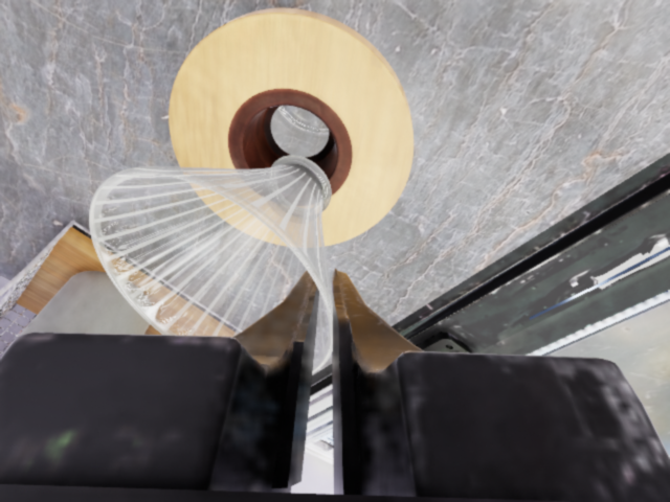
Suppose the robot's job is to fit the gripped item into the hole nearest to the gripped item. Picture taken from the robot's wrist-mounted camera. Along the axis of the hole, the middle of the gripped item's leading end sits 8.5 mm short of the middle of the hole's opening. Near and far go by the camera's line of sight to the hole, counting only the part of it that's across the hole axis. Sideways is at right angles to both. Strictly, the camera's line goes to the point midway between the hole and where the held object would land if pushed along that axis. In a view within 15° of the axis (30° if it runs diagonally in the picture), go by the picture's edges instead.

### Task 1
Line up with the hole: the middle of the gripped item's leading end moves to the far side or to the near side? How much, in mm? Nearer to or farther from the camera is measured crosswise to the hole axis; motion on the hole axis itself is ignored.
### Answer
near side, 9.7 mm
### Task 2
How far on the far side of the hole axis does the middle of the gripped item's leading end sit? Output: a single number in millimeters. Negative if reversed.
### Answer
9.7
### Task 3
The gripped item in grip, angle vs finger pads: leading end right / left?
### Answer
right
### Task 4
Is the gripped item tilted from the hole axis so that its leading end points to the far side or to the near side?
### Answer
near side
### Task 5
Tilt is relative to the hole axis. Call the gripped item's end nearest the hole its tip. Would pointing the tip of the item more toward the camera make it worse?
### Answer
Yes
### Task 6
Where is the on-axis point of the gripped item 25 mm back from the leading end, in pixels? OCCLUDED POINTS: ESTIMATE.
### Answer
(277, 212)
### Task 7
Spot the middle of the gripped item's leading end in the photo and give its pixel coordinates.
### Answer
(300, 185)
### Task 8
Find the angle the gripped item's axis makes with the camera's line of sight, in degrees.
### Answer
39°
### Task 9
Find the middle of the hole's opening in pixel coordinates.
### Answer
(289, 153)
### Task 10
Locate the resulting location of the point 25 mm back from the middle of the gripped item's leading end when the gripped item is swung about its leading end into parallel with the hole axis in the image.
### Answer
(290, 214)
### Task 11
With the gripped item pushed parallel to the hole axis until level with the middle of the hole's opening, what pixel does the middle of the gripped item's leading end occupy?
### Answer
(303, 177)
